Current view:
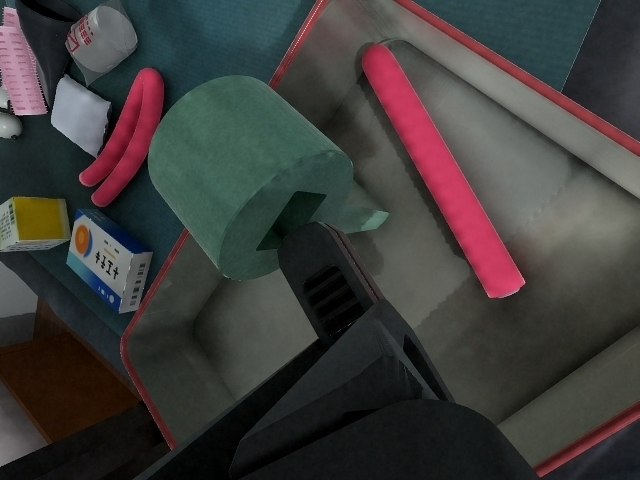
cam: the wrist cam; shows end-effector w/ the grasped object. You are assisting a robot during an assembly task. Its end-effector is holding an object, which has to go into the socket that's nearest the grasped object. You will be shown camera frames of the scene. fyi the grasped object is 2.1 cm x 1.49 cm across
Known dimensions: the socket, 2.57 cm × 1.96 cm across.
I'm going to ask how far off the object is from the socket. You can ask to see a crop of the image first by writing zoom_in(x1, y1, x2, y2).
zoom_in(230, 140, 420, 330)
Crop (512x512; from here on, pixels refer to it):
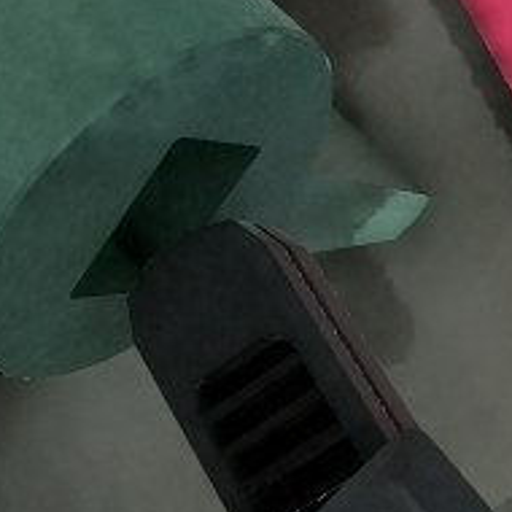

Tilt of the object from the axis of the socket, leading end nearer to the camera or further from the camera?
Nearer

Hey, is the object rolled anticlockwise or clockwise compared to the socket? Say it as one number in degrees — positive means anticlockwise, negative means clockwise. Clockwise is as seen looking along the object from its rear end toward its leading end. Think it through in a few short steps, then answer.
Across its leading end, its midline runs from [153, 280] to [237, 215]
Matched to the socket, that would run from [158, 280] to [234, 215]
So it's rolled about 8° clockwise
Final answer: -8

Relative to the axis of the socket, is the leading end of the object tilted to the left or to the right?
Right

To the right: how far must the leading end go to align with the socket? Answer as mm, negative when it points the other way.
-0.2
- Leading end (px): [195, 248]
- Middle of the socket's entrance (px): [167, 221]
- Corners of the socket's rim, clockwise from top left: [177, 136], [263, 146], [159, 289], [66, 299]
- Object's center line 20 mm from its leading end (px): [275, 385]
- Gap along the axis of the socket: 5.2 mm
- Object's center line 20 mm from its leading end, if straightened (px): [301, 361]
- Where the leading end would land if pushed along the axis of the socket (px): [169, 220]
